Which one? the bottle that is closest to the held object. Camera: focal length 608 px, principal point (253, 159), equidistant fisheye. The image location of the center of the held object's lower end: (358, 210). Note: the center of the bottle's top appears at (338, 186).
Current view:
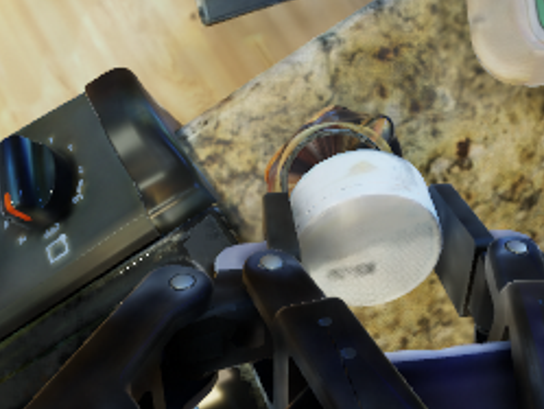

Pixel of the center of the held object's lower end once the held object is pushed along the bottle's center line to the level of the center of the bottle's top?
(355, 206)
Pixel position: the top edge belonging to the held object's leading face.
(366, 149)
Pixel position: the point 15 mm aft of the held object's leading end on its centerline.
(367, 245)
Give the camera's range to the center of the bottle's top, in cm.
18.3 cm
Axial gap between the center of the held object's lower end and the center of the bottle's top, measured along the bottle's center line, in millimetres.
Can't tell exactly from nearly end-on: about 5 to 24 mm. A side view would settle it.
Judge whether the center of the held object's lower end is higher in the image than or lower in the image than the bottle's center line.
Lower
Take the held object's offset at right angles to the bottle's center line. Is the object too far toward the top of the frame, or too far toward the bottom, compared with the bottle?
Too far toward the bottom
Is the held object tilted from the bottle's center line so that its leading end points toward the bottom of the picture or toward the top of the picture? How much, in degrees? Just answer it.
Up, 30°
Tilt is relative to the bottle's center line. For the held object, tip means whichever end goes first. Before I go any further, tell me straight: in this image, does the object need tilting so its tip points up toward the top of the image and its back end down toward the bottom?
No
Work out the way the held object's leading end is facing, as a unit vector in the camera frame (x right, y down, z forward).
[-0.02, -0.54, 0.84]
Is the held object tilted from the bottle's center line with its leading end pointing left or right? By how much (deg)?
Left, 6°
